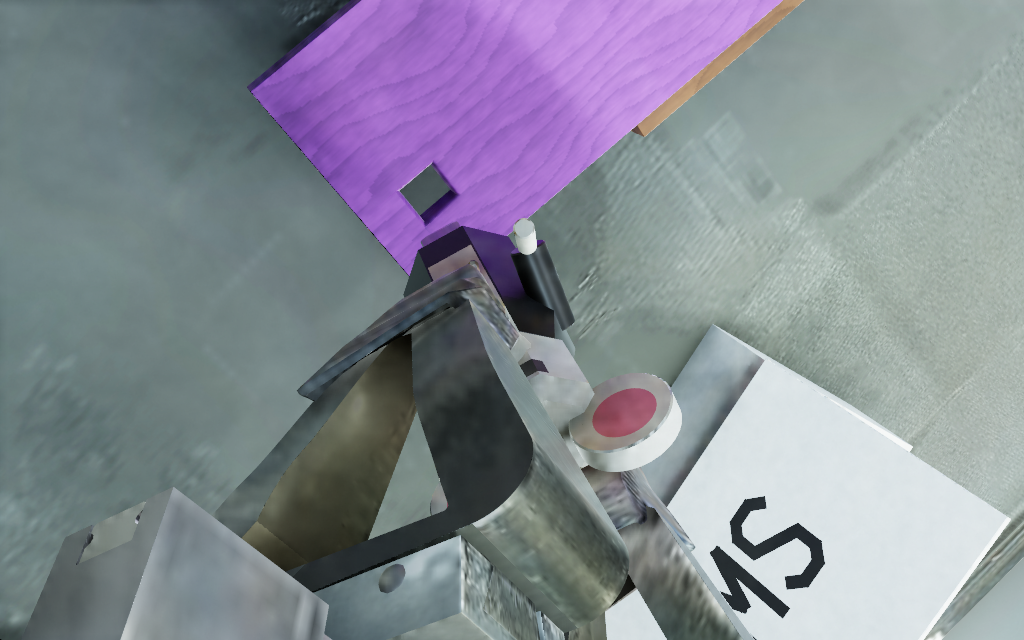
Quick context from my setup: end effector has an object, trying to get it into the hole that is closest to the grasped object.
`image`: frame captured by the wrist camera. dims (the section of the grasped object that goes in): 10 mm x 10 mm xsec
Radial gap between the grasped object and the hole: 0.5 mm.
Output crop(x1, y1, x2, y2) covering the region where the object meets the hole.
crop(330, 130, 520, 320)
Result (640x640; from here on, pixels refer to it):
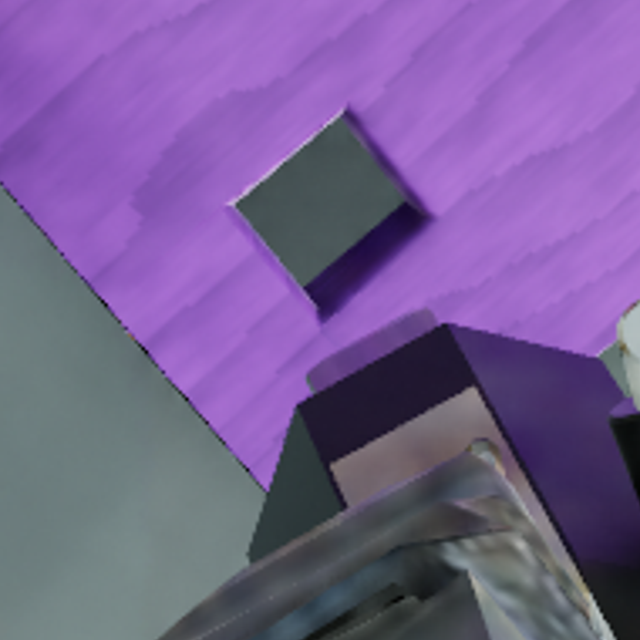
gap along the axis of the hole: 24.0 mm

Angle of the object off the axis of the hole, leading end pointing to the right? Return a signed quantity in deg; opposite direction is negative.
7
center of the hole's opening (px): (334, 213)

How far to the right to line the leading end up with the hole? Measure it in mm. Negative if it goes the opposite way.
4.0

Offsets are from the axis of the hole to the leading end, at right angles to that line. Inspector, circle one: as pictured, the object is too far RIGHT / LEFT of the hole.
Left
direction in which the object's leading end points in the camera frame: [-0.25, -0.46, 0.85]
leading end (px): (386, 374)

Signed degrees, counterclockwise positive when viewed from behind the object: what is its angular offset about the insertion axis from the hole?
-8

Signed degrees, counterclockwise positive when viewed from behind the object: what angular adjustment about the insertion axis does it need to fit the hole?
+8

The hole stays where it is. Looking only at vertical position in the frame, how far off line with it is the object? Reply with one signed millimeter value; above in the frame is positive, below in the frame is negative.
-4.8 mm

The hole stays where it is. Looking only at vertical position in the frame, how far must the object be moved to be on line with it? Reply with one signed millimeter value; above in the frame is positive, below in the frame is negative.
+4.8 mm
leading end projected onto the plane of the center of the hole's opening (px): (287, 279)
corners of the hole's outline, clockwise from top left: (231, 207), (349, 108), (434, 220), (320, 316)

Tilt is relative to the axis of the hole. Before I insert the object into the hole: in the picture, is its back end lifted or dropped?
Dropped

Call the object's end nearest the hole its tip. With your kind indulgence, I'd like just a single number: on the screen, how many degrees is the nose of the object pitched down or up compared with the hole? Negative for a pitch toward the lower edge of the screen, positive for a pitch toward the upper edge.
+4°

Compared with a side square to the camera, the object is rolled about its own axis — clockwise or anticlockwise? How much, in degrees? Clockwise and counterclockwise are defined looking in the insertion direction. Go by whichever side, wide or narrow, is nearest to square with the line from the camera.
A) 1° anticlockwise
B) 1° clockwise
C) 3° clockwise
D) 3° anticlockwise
D
